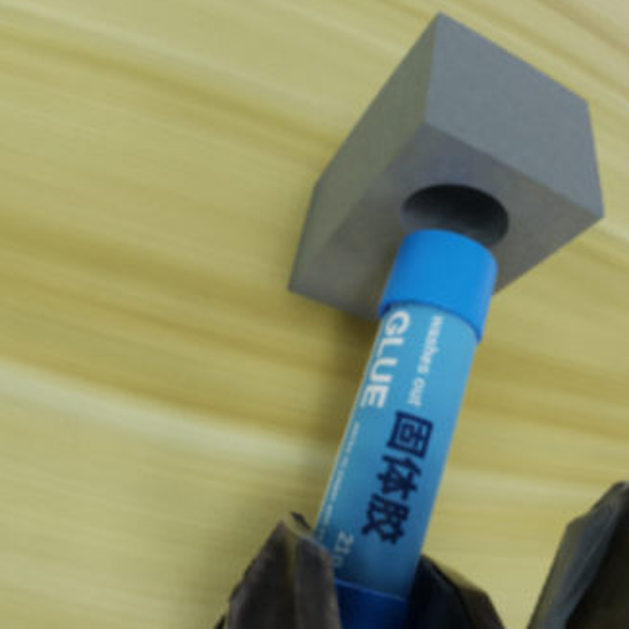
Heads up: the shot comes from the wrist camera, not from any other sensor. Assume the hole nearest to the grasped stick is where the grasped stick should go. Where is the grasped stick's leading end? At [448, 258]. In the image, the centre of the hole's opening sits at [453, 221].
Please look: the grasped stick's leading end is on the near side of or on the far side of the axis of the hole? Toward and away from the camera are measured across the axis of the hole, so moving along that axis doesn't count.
far side

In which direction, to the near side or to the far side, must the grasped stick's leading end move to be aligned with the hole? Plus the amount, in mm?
near side, 8.5 mm

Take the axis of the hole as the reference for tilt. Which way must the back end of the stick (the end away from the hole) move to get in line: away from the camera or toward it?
Toward it

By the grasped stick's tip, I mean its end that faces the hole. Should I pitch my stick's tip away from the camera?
Yes.
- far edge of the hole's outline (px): [451, 254]
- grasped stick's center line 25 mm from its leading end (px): [424, 342]
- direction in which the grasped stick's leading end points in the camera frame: [0.27, -0.85, 0.45]
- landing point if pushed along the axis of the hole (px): [450, 241]
